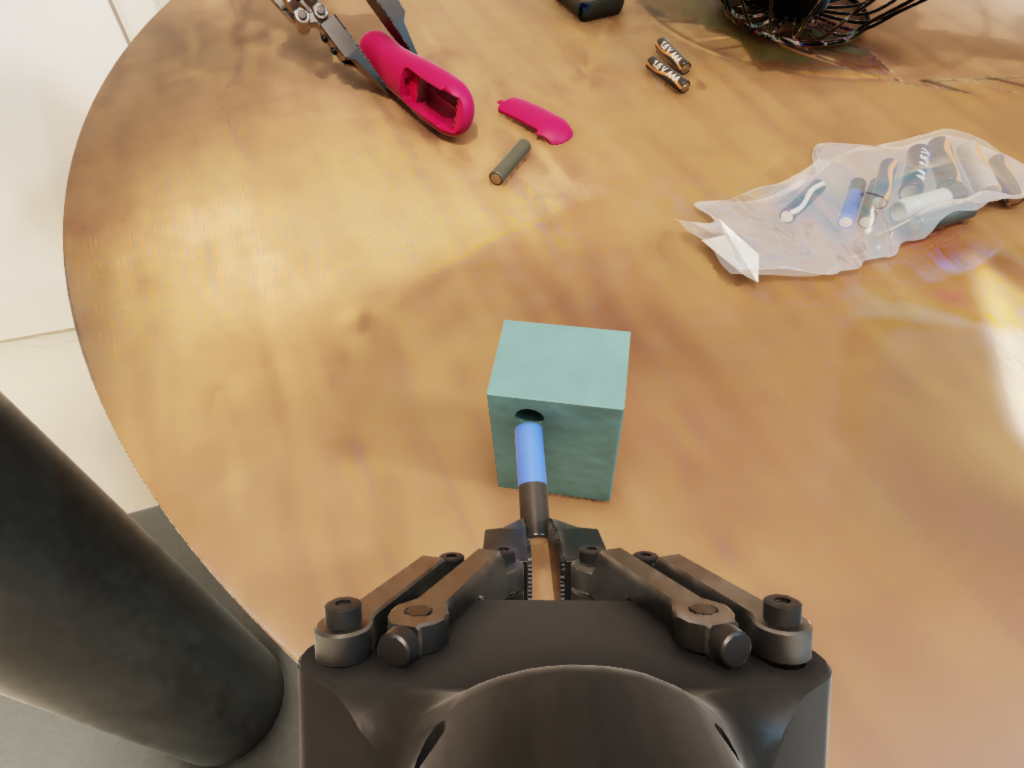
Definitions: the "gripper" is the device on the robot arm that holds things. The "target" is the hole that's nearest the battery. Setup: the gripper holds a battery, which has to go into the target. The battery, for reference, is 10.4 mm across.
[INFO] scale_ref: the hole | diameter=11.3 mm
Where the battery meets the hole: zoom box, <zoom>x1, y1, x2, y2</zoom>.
<zoom>460, 380, 610, 530</zoom>
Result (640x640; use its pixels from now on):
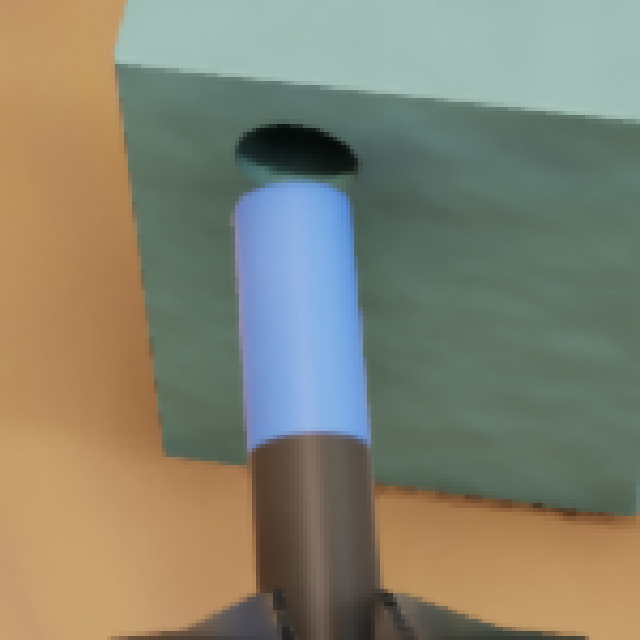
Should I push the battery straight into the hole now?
No. Swing the battery's rear end 13.2° to the left and 6.5° nearer to the camera, pivoting on its leading end. Then push it straight in.
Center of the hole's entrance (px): [297, 161]
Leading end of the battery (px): [290, 194]
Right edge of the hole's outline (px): [359, 173]
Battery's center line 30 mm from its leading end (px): [314, 518]
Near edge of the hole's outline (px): [303, 125]
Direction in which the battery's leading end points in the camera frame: [-0.05, -0.87, 0.49]
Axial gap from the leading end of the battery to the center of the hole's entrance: 3.5 mm
